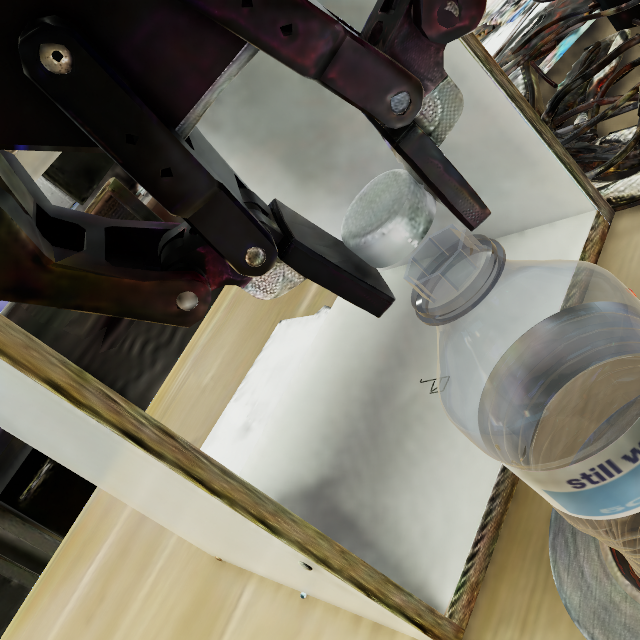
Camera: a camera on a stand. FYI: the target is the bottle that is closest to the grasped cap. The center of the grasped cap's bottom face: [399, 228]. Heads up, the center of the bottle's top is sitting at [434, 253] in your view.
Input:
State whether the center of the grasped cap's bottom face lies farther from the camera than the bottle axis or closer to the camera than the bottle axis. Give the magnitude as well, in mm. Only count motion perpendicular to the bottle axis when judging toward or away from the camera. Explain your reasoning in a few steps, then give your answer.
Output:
Leading end at [399, 228], bottle at [434, 253]
Gap along the axis ≈ 8.3 mm
Pushed straight on, it lands at [418, 248]
Its miss has a component of 14.5 px farther from the camera
Scale that way ≈ 1.57 px/mm
Offset = 14.5 / 1.57 = 9.2 mm
=> 9.2 mm farther
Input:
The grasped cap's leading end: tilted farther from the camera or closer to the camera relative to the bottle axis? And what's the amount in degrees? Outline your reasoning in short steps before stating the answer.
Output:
If it were straight, the grasped cap would be seen about 68° from end-on
It's seen about 61° from end-on
Its tail end leans 68 - 61 = 7° closer to the camera, so its leading end points farther from the camera
=> 7° farther
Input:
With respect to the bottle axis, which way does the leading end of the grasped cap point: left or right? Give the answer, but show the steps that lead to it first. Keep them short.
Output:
Leading end at [399, 228]
10 mm back along its center line: [374, 207]
If it were straight, that would be at [375, 204]
The difference has a component of 2.5 px left
At about 3.78 px/mm, that's 2.5 / 3.78 = 0.7 mm
Its tail end leans asin(0.7 / 10) = 4° that way, so its leading end points right
=> Right
